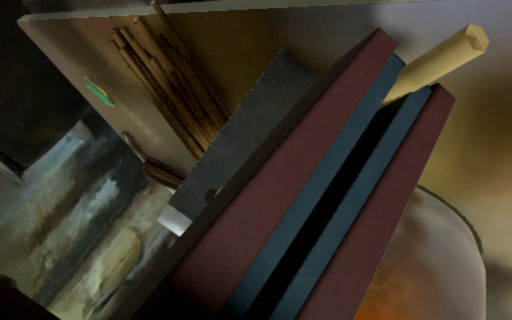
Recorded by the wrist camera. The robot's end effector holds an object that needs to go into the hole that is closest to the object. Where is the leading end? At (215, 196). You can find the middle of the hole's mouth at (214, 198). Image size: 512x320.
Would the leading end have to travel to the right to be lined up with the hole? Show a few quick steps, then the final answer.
Leading end at (215, 196), hole at (214, 198)
Gap along the axis ≈ 5.4 mm
Pushed straight in, it lands at (213, 199)
Its miss has a component of 1.7 px to the left
Scale that way ≈ 2.29 px/mm
Offset = 1.7 / 2.29 = 0.7 mm
Final answer: yes
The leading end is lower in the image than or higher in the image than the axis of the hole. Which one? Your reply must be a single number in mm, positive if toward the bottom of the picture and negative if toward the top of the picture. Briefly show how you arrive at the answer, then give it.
Leading end at (215, 196), hole at (214, 198)
Gap along the axis ≈ 5.4 mm
Pushed straight in, it lands at (213, 199)
Its miss has a component of 0.3 px toward the bottom of the picture
Scale that way ≈ 2.29 px/mm
Offset = 0.3 / 2.29 = 0.1 mm
Final answer: 0.1
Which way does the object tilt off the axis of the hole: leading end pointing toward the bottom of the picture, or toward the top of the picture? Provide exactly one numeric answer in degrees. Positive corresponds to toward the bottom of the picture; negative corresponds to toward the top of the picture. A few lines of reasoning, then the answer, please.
Leading end at (215, 196)
50 mm back along its center line: (257, 171)
If it were straight, that would be at (248, 166)
The difference has a component of 3.9 px toward the bottom of the picture
At about 3.14 px/mm, that's 3.9 / 3.14 = 1.2 mm
Its tail end leans asin(1.2 / 50) = 1° that way, so its leading end points toward the top of the picture
Final answer: -1
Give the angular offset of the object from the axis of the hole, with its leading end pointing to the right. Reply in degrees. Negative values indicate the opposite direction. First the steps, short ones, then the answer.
Leading end at (215, 196)
50 mm back along its center line: (257, 171)
If it were straight, that would be at (248, 166)
The difference has a component of 9.4 px to the right
At about 3.12 px/mm, that's 9.4 / 3.12 = 3.0 mm
Its tail end leans asin(3.0 / 50) = 3° that way, so its leading end points to the left
Final answer: -3
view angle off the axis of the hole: 15 degrees
